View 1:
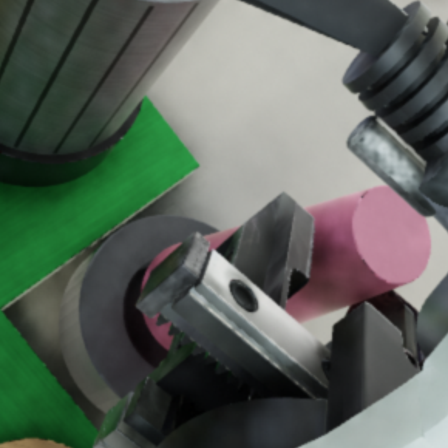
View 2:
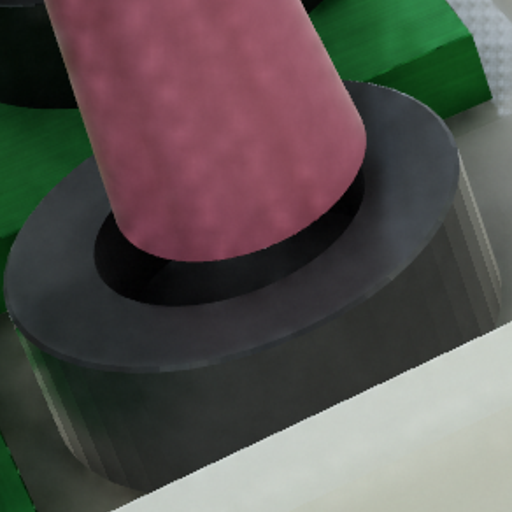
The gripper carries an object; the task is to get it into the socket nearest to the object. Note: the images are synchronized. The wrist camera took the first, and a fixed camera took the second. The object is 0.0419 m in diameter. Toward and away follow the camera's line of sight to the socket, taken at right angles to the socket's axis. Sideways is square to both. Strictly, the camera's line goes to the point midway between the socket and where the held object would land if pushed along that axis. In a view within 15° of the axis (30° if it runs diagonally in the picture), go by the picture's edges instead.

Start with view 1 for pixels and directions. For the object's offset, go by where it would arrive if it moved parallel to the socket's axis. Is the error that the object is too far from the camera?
Yes
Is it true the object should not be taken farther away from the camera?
Yes
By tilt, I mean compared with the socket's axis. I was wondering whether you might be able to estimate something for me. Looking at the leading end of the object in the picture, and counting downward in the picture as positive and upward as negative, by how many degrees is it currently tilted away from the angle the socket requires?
-5°
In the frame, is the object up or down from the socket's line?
It's up from the line in the frame.
